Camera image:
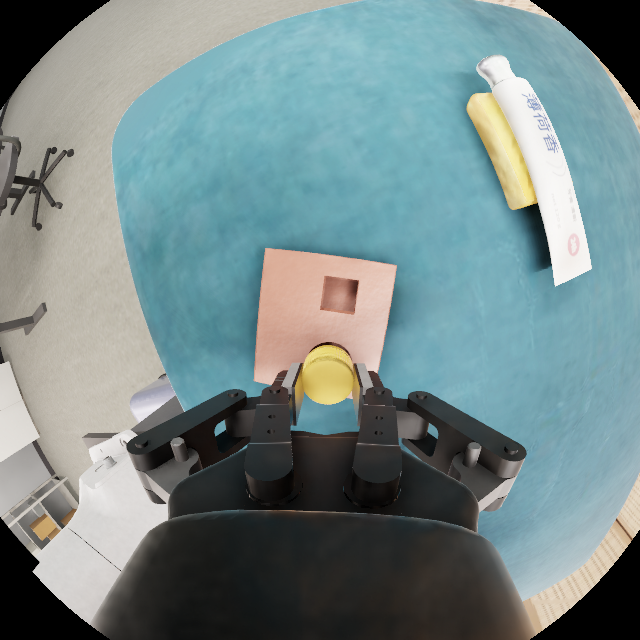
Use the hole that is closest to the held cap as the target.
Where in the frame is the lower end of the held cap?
[328, 368]

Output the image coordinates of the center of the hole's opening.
[329, 364]

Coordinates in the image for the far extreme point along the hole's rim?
[324, 385]

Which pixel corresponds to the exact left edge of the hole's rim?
[306, 359]

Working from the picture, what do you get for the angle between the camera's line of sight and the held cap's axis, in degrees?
23°

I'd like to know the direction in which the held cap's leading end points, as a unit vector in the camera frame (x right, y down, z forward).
[0.04, -0.21, 0.98]

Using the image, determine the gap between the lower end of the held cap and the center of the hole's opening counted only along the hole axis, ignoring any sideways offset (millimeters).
14 mm

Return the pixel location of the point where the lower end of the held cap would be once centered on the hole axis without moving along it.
[327, 372]

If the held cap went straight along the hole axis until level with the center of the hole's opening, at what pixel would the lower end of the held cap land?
[329, 360]

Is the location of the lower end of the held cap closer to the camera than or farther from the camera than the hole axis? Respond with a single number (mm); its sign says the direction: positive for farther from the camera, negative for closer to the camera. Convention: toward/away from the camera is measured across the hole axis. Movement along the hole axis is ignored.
-3

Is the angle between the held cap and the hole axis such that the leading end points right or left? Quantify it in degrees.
Left, 4°
